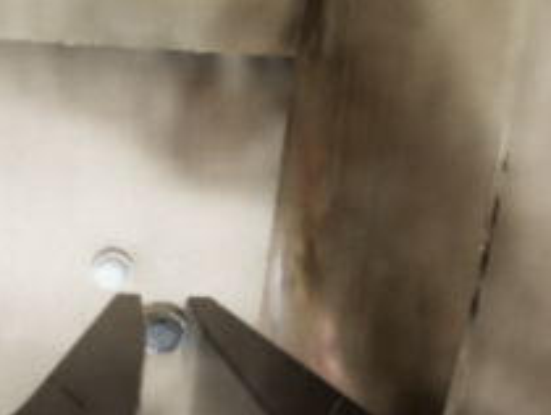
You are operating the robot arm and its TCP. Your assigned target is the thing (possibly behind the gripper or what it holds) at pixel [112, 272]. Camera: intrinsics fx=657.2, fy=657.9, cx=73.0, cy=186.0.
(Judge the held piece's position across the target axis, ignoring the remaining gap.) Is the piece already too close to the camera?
Yes
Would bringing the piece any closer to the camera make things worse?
Yes
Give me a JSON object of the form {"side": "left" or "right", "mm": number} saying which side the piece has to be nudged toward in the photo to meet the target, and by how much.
{"side": "left", "mm": 7.4}
